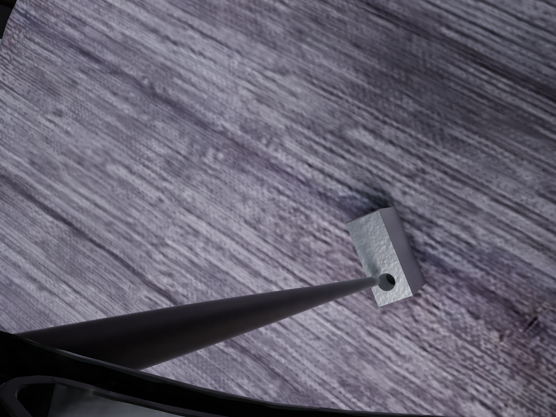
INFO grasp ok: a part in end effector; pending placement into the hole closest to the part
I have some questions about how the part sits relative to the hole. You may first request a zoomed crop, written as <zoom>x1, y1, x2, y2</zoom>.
<zoom>330, 220, 430, 320</zoom>
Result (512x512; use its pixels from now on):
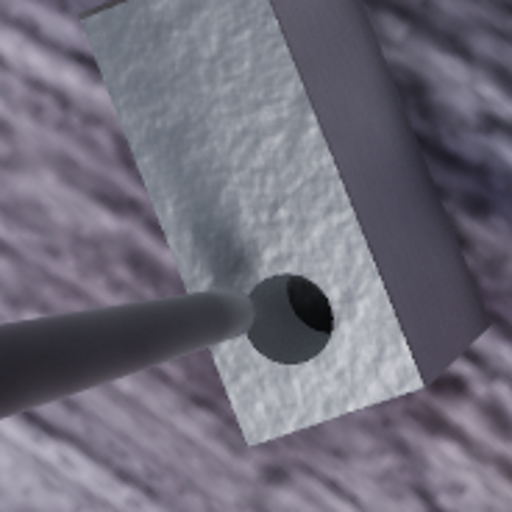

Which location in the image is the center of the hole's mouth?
[288, 319]

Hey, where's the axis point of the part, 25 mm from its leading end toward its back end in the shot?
[149, 332]

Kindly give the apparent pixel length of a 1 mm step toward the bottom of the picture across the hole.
12.9

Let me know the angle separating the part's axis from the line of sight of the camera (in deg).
13.5°

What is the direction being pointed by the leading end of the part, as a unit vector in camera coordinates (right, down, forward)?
[0.37, 0.05, 0.93]

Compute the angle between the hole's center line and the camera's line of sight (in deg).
14.6°

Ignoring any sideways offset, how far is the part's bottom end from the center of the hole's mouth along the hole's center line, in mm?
Hard to tell from nearly end-on: about 0 to 18 mm. A side view would help.

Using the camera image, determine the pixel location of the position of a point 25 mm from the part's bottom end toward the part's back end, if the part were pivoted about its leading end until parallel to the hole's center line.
[151, 363]

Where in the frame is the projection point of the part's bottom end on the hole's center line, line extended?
[274, 328]

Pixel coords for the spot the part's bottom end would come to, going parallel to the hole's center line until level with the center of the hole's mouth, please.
[247, 302]

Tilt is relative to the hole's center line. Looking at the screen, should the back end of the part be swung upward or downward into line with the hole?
downward

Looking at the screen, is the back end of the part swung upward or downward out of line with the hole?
upward

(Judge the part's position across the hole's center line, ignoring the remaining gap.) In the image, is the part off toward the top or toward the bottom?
Top
